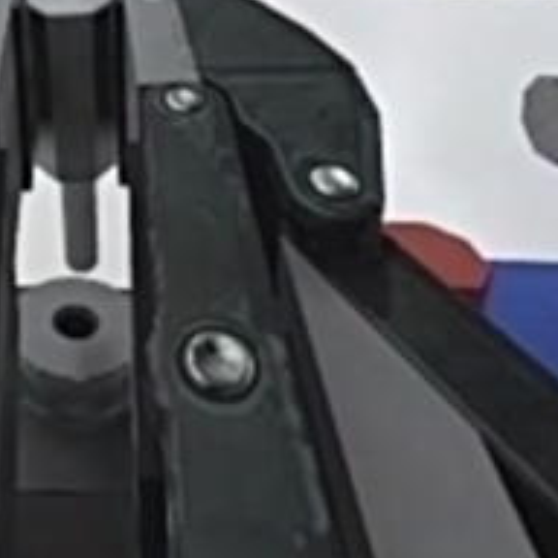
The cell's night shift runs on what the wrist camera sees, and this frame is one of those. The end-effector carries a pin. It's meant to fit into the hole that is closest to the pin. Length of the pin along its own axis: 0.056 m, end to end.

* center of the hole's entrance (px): (75, 321)
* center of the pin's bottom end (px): (82, 261)
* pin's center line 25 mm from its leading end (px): (76, 151)
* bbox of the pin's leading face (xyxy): [64, 245, 99, 277]
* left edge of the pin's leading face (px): (64, 260)
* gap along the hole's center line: 13.4 mm
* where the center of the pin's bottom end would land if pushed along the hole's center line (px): (78, 333)
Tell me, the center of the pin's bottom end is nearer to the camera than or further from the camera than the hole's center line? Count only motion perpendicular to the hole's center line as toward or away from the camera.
nearer
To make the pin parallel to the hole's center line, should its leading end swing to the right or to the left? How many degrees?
left, 4°
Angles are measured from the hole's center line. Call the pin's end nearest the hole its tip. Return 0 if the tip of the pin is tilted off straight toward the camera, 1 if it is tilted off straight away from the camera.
1
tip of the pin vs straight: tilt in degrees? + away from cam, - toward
+18°
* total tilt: 19°
